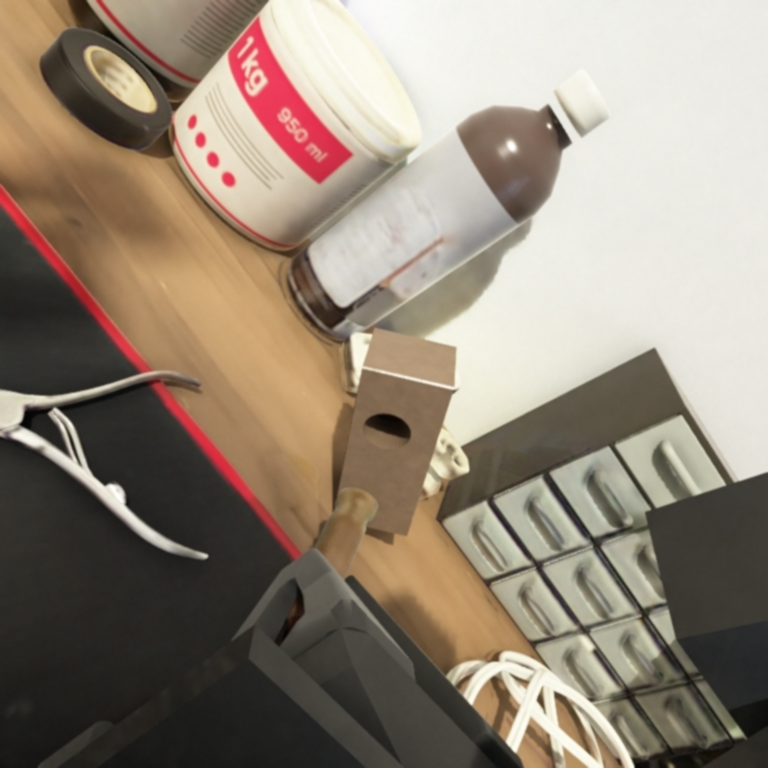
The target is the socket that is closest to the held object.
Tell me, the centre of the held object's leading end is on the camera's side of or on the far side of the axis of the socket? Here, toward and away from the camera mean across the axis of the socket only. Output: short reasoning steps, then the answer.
Leading end at (359, 499), socket at (386, 431)
Gap along the axis ≈ 34.9 mm
Pushed straight in, it lands at (373, 439)
Its miss has a component of 10.8 px away from the camera
Scale that way ≈ 1.82 px/mm
Offset = 10.8 / 1.82 = 5.9 mm
Answer: Far side
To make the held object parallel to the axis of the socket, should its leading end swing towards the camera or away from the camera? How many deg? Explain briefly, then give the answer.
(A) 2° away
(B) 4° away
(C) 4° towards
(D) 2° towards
Leading end at (359, 499)
20 mm back along its center line: (341, 541)
If it were straight, that would be at (349, 541)
The difference has a component of 2.8 px away from the camera
At about 1.91 px/mm, that's 2.8 / 1.91 = 1.5 mm
Its rear end leans asin(1.5 / 20) = 4° that way, so its leading end points towards the camera
Answer: B
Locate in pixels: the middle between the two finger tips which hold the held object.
(318, 575)
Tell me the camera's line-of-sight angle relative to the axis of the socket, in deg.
39°
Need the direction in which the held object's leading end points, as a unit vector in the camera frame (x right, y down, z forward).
[0.28, -0.57, 0.77]
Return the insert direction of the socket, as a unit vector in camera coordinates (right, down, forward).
[0.14, -0.55, 0.83]
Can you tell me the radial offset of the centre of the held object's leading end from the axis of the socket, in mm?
7.6 mm
